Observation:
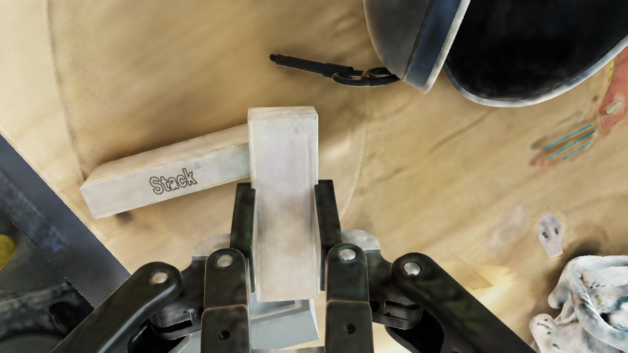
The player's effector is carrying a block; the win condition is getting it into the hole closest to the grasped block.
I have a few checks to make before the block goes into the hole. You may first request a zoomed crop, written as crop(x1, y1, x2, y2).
crop(170, 33, 490, 353)
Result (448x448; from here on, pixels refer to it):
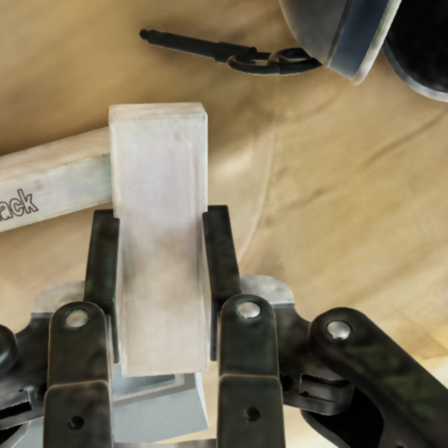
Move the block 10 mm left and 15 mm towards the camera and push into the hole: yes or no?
No. That move goes the wrong way. Swing the block's back end 13 degrees left and 3 degrees towards the camera, pivoting on its leading end. Move the block 10 mm left and 15 mm away from the camera. Then slide it straight in.
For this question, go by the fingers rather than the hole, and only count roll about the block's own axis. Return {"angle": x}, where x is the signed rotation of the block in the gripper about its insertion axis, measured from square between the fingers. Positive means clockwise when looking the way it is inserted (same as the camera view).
{"angle": -3}
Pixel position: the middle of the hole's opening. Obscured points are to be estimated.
(134, 376)
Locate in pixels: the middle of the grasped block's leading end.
(163, 361)
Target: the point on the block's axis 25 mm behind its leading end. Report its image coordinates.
(161, 284)
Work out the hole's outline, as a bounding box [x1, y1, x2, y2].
[94, 351, 175, 402]
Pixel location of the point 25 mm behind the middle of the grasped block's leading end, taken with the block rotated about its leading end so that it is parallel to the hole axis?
(142, 291)
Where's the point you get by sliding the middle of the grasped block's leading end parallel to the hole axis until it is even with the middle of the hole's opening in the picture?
(174, 395)
